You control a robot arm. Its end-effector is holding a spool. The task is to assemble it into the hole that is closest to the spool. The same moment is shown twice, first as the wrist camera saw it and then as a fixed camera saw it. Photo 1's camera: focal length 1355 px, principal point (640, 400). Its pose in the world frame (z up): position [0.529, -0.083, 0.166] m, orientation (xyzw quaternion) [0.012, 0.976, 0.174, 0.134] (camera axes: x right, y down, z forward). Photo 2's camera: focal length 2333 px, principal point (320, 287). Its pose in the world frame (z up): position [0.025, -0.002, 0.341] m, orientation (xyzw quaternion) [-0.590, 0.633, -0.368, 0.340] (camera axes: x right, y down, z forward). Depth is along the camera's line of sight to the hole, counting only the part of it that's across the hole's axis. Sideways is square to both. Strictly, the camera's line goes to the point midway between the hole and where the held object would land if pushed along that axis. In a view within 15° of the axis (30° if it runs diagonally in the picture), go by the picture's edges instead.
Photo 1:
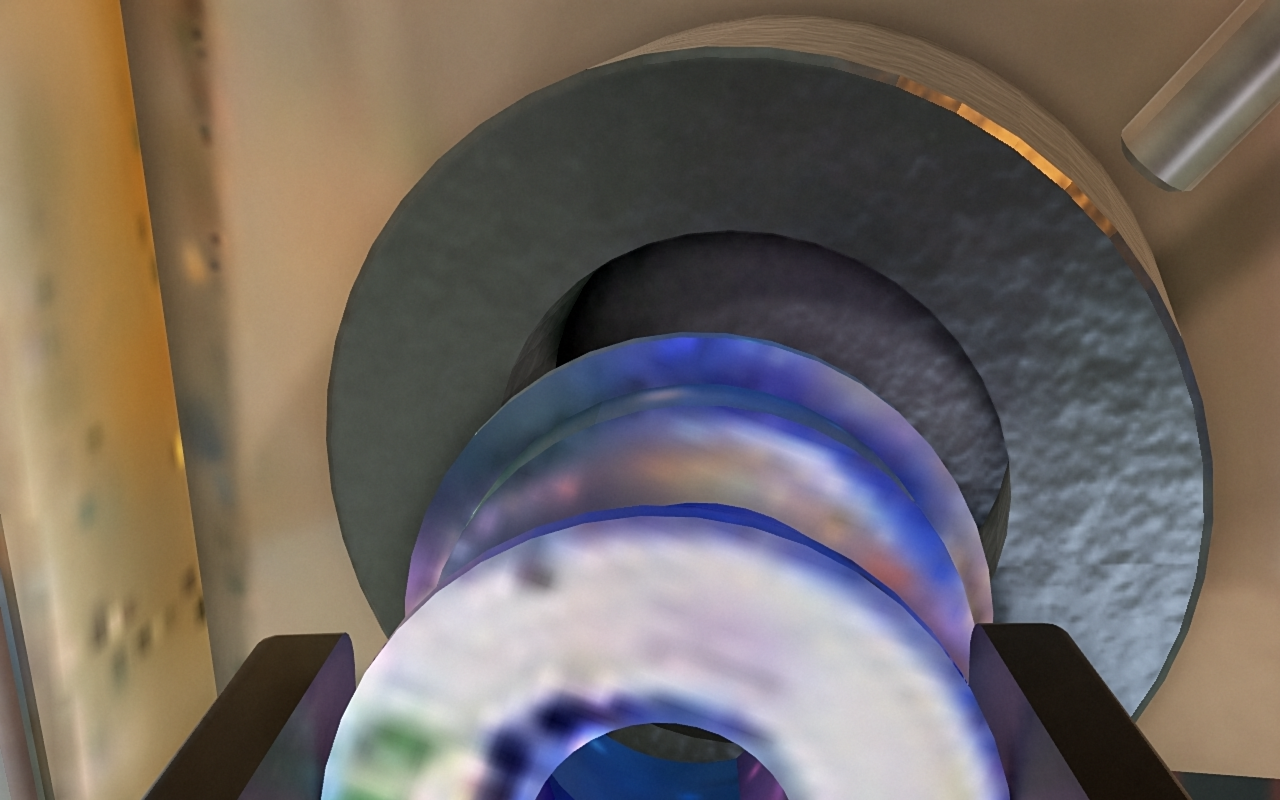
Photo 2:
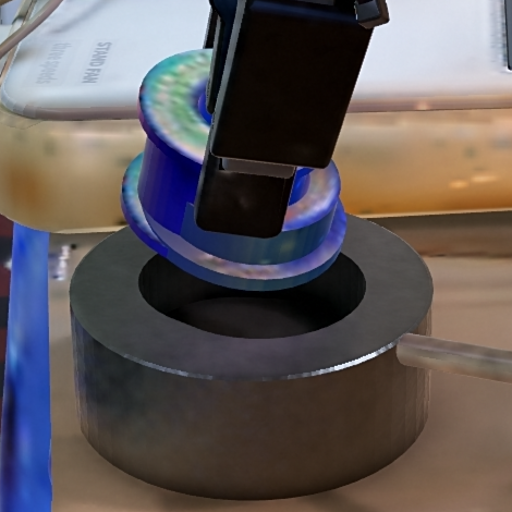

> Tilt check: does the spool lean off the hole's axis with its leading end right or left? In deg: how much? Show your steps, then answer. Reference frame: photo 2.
Leading end at (231, 216)
10 mm back along its center line: (238, 187)
If it were straight, that would be at (230, 182)
The difference has a component of 8.1 px right
At about 3.9 px/mm, that's 8.1 / 3.9 = 2.1 mm
Its back end leans asin(2.1 / 10) = 12° that way, so its leading end points left
Answer: 12 degrees left

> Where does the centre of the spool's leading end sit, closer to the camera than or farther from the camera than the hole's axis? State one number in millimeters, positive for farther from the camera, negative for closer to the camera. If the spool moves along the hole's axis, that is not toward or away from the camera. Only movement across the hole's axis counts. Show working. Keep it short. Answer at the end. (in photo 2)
Photo 2: leading end at (231, 216), hole at (251, 282)
Photo 1: leading end at (686, 637), hole at (732, 506)
Let g be the gap along the axis, d the offset away from photo 2's camera, and s the offset to the right in photo 2
s ≈ -5.1 mm
In photo 2 it looks 17.2 mm out along the axis: 0.87 g + 0.5 d = 17.2
In photo 1 it looks 1.4 mm across the axis (right is positive): -0.92 d - 0.4 s = 1.4
Solving: g = 19.4 mm, d = 0.7 mm
Answer: 0.7

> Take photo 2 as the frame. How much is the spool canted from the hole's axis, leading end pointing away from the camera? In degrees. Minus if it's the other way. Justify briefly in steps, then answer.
If it were straight, the spool would be seen about 62° from end-on
It's seen about 50° from end-on
Its back end leans 62 - 50 = 12° closer to the camera, so its leading end points farther from the camera
Answer: 12
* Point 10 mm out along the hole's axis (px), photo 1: (712, 547)
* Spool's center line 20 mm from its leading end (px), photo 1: (683, 716)
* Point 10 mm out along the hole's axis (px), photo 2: (251, 249)
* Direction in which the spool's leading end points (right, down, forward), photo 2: [-0.22, 0.72, 0.65]
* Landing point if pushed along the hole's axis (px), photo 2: (232, 281)
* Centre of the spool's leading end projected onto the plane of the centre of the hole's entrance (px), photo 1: (726, 548)

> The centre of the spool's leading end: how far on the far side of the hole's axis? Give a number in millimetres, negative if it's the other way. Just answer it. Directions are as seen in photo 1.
4.9

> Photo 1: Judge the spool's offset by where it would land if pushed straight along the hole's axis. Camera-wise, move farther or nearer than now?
Nearer
